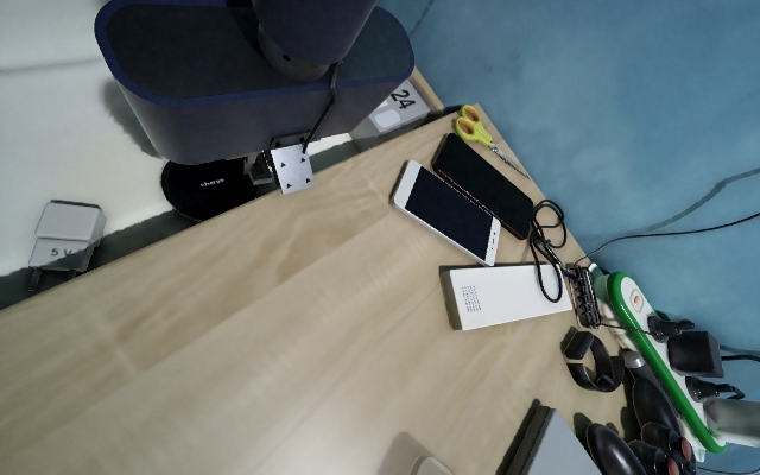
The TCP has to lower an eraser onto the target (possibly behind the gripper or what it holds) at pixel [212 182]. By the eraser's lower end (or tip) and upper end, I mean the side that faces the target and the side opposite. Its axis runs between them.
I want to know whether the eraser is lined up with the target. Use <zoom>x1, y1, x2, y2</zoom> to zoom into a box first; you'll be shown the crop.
<zoom>110, 60, 380, 330</zoom>
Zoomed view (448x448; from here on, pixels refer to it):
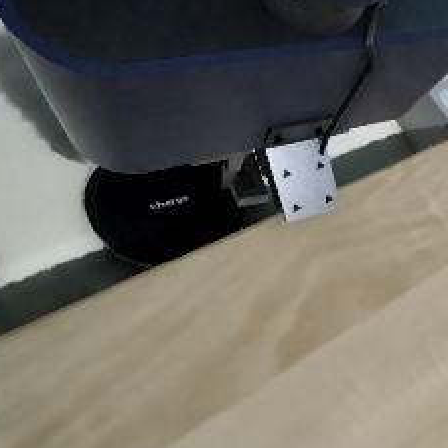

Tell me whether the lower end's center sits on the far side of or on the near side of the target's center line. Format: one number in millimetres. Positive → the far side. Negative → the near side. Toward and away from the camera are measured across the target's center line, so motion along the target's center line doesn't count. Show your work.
Lower end at (241, 177), target at (169, 202)
Gap along the axis ≈ 19.7 mm
Pushed straight on, it lands at (238, 192)
Its miss has a component of 19.7 px to the far side
Scale that way ≈ 1.34 px/mm
Offset = 19.7 / 1.34 = 14.7 mm
Answer: 14.7

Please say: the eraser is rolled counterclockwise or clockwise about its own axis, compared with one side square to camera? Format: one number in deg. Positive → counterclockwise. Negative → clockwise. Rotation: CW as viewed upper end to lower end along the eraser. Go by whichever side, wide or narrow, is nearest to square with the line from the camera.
28

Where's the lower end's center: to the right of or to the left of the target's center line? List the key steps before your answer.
Lower end at (241, 177), target at (169, 202)
Gap along the axis ≈ 19.7 mm
Pushed straight on, it lands at (238, 192)
Its miss has a component of 68.0 px right
Scale that way ≈ 1.71 px/mm
Offset = 68.0 / 1.71 = 39.8 mm
Answer: right

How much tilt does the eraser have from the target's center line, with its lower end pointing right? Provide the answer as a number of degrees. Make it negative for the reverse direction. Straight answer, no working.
0

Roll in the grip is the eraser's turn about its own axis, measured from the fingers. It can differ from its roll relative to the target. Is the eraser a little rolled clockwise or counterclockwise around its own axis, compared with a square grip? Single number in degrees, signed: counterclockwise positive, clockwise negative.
-3
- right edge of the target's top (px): (244, 212)
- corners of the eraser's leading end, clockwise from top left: (214, 152), (245, 148), (267, 202), (236, 208)
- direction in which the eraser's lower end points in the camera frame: [-0.45, 0.28, 0.85]
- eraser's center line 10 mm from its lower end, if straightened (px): (242, 169)
